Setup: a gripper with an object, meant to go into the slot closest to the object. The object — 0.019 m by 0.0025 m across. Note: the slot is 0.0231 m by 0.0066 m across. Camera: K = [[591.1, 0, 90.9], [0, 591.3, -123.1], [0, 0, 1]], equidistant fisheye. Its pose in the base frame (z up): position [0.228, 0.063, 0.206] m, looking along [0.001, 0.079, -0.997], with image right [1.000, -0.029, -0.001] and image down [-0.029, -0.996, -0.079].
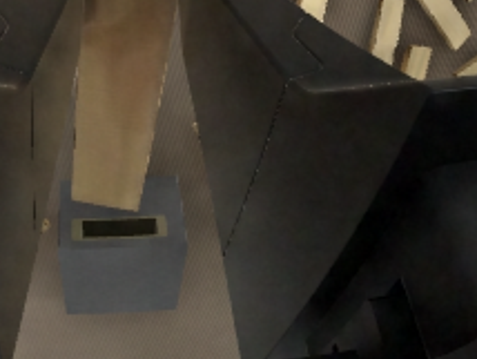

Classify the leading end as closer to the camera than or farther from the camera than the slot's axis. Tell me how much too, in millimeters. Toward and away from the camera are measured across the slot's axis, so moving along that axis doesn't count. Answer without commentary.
2.1 mm closer
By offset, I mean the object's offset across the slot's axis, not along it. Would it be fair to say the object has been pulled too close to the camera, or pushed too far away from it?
pulled
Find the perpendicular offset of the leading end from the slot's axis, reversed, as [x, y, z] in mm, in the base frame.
[4.1, 0.9, -1.8]
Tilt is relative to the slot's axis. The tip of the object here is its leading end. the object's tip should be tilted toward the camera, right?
yes
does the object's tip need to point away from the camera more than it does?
no
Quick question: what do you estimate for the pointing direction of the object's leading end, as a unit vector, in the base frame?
[-0.07, -0.84, -0.53]
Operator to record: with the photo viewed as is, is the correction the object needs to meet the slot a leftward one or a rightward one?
Rightward
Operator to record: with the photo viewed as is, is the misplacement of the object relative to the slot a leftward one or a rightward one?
Leftward
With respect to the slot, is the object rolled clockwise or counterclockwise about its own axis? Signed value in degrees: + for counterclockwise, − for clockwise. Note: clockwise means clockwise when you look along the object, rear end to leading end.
-12
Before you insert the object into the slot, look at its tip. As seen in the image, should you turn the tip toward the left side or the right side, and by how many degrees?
The right side, 4 degrees
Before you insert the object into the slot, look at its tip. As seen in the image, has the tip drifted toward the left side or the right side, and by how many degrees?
The left side, 4 degrees
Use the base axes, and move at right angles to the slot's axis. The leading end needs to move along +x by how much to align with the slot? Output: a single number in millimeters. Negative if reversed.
+4.1
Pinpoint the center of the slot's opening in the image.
(119, 228)
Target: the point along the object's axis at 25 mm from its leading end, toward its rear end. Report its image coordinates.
(111, 153)
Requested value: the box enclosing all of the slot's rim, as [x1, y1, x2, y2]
[81, 217, 158, 237]
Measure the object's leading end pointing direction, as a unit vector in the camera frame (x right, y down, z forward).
[-0.05, 0.88, 0.46]
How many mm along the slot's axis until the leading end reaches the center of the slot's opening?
16.9 mm
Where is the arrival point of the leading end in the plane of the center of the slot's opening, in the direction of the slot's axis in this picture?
(105, 233)
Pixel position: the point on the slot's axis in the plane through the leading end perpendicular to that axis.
(119, 196)
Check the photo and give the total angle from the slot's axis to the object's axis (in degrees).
7
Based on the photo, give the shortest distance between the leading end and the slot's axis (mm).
4.6
